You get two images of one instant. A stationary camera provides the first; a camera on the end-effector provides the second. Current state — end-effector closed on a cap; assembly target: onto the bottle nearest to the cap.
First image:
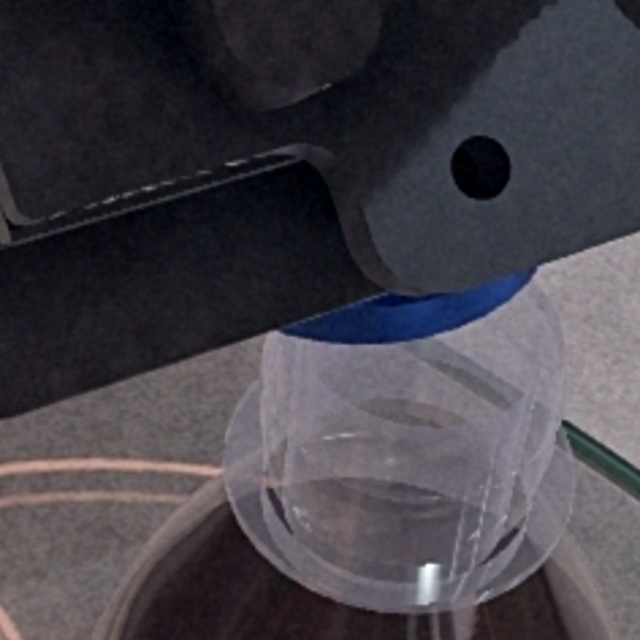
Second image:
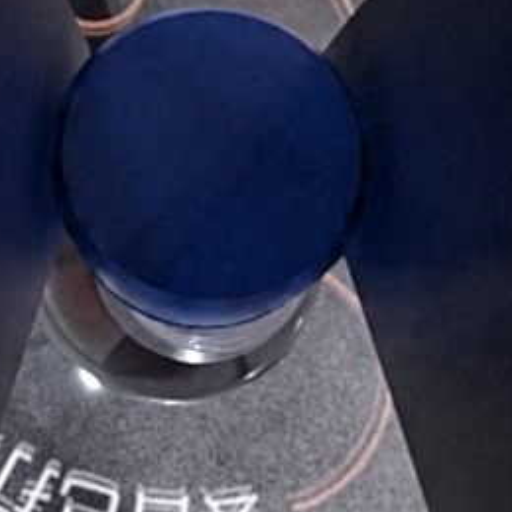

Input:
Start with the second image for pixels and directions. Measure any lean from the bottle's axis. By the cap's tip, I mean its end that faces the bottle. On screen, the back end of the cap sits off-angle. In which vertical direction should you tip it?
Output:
Down

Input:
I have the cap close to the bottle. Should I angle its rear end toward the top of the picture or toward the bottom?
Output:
Bottom

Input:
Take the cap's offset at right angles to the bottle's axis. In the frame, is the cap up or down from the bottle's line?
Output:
It's up from the line in the frame.

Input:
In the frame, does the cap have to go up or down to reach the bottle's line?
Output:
It has to go down in the frame.

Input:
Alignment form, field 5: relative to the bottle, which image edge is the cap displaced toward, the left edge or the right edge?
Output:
Left edge

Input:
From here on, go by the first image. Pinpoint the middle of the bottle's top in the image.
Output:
[423, 332]

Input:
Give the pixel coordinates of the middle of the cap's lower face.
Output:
[367, 221]

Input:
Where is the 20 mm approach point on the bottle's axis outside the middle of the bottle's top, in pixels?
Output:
[452, 157]

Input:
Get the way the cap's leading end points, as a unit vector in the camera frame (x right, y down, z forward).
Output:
[-0.01, 0.75, 0.67]

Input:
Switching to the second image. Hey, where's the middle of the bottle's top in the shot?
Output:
[217, 246]

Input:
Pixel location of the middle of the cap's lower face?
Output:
[201, 190]

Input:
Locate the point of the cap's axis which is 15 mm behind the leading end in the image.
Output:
[208, 158]

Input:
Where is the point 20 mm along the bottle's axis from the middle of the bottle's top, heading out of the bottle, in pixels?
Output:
[246, 244]

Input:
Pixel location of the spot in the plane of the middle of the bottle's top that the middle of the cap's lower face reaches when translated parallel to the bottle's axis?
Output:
[192, 196]

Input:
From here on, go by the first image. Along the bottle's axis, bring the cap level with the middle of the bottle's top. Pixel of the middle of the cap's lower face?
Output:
[358, 295]

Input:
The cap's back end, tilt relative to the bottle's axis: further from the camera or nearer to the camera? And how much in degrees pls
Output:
Further, 4°

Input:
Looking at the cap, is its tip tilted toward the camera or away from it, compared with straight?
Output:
toward
